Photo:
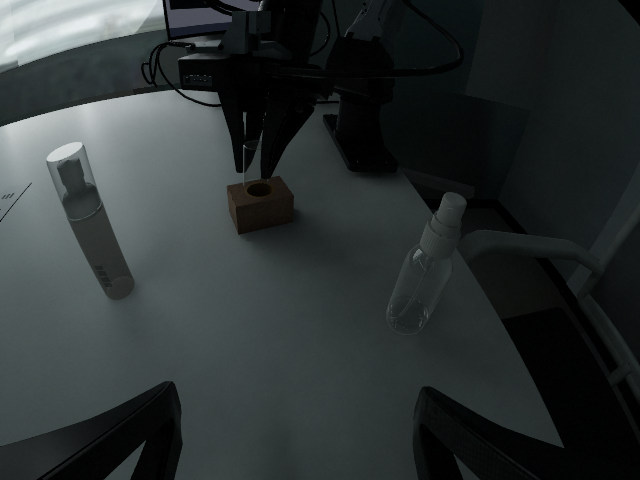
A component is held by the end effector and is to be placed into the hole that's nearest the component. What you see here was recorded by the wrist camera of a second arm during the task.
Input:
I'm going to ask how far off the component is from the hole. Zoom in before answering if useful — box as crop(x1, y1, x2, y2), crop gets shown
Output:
crop(220, 130, 320, 230)
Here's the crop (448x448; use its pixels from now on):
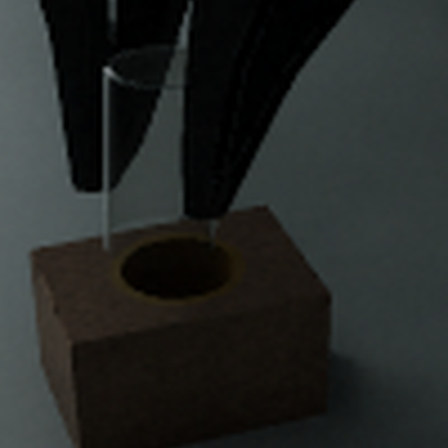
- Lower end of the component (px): (160,241)
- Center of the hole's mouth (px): (177,267)
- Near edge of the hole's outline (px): (179,298)
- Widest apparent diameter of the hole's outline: 114 px
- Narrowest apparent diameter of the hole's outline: 60 px
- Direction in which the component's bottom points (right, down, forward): [-0.10, 0.79, 0.61]
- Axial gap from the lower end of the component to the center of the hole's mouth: 4.5 mm
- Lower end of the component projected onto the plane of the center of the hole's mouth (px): (160,259)

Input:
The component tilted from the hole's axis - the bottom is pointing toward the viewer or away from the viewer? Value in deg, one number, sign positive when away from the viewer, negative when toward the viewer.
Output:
-2.9

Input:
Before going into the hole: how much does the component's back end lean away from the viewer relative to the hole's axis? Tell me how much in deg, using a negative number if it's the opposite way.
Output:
2.9

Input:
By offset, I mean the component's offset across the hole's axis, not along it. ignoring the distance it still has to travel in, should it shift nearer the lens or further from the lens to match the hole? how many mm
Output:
nearer the lens, 3.8 mm

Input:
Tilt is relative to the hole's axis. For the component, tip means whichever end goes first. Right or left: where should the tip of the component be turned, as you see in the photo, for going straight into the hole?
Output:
right

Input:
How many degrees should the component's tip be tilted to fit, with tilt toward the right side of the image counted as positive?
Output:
2.0°
